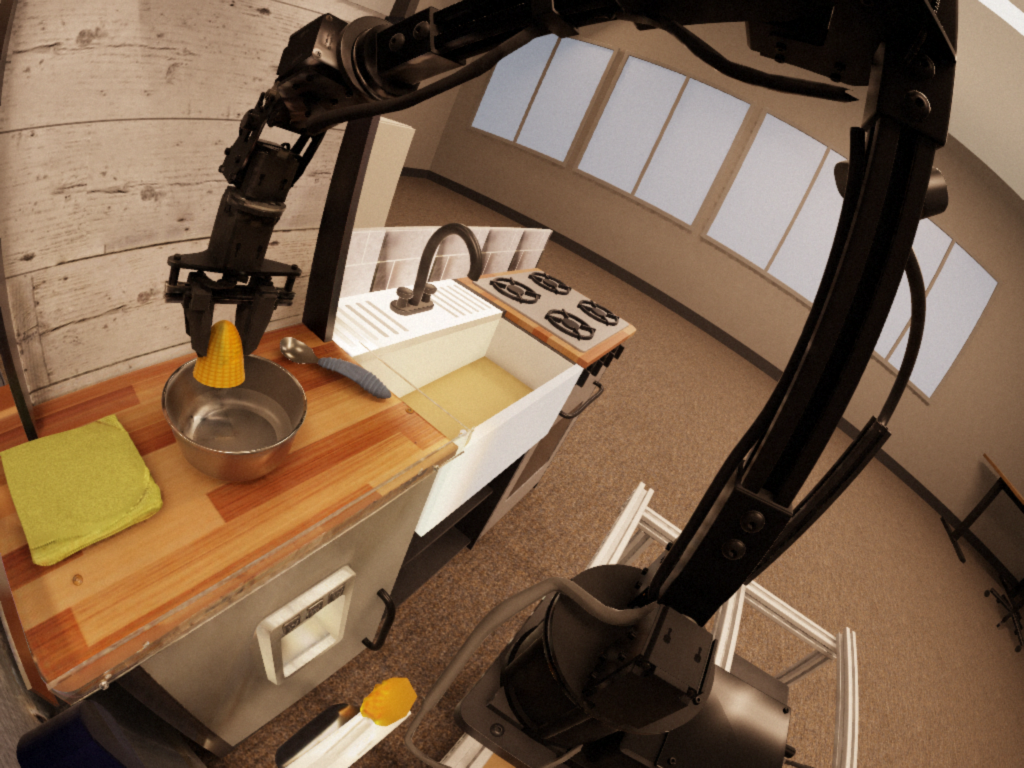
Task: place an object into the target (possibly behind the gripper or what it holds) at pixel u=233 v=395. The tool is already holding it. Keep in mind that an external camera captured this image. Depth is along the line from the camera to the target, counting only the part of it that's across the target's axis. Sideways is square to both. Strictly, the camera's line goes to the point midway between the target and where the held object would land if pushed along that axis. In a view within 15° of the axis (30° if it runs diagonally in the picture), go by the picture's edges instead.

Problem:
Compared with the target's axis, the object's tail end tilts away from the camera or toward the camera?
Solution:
Away
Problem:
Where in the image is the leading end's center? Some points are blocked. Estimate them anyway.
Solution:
(218, 374)
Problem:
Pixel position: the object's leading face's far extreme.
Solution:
(218, 363)
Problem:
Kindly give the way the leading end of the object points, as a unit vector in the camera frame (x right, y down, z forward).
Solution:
[-0.35, 0.89, 0.31]
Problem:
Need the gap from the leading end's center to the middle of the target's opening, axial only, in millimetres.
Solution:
17.8 mm
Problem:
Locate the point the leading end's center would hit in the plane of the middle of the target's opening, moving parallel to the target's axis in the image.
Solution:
(219, 393)
